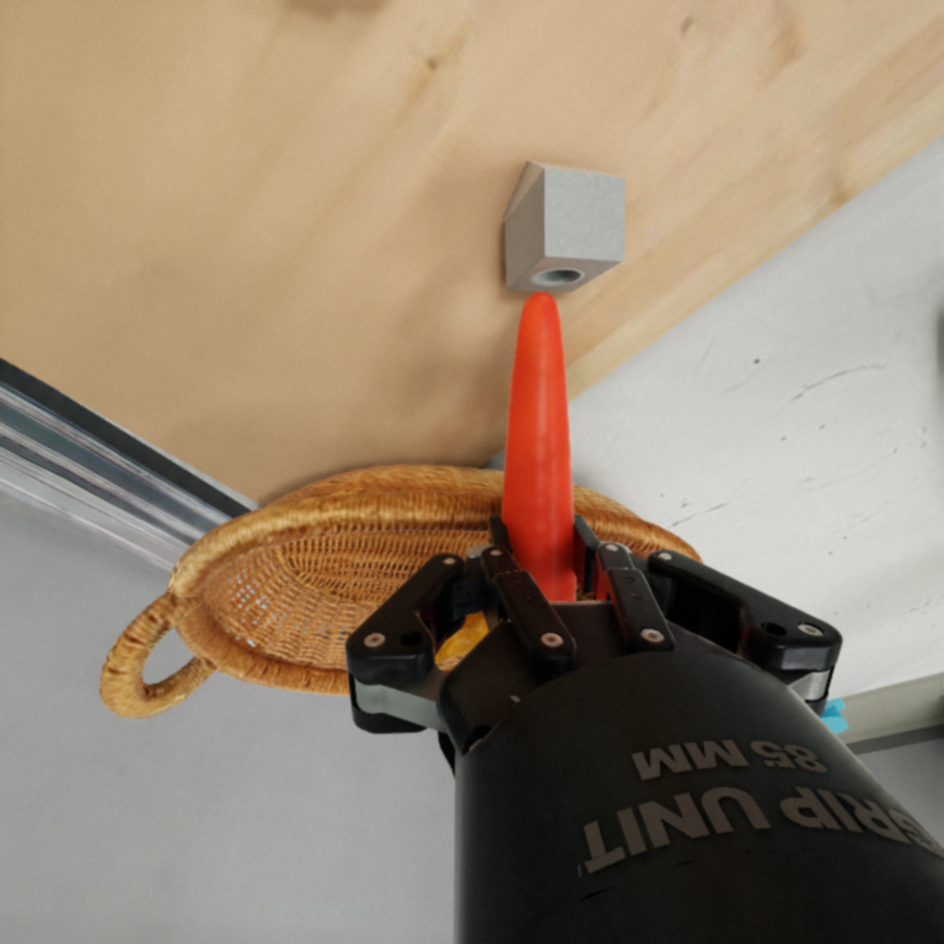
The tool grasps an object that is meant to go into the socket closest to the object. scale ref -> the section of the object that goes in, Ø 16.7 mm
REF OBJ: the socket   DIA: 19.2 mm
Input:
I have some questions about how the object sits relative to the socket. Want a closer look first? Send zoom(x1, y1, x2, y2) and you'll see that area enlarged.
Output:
zoom(440, 250, 630, 440)
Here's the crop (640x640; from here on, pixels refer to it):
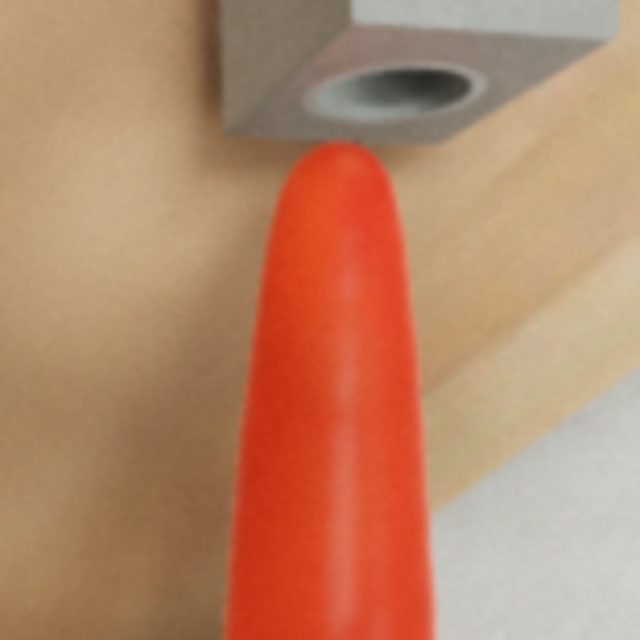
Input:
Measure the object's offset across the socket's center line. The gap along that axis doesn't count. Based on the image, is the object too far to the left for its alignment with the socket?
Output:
Yes
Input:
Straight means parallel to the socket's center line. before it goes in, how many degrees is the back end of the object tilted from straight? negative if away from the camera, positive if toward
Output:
-7°
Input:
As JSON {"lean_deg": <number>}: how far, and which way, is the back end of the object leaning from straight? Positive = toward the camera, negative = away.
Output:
{"lean_deg": -7}
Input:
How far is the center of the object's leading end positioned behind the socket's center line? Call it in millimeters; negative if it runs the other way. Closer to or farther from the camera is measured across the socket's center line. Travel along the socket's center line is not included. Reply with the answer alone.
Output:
-2.8
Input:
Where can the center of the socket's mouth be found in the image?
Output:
(393, 94)
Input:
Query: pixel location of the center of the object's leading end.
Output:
(335, 141)
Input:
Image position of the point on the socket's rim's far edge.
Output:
(392, 117)
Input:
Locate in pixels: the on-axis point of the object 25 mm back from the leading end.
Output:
(337, 349)
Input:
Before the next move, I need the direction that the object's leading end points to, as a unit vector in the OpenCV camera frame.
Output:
[-0.05, -0.96, -0.26]
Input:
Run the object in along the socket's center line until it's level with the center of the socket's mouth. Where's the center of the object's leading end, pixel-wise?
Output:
(335, 92)
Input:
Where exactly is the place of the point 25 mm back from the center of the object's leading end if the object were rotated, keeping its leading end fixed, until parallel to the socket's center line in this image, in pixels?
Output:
(337, 347)
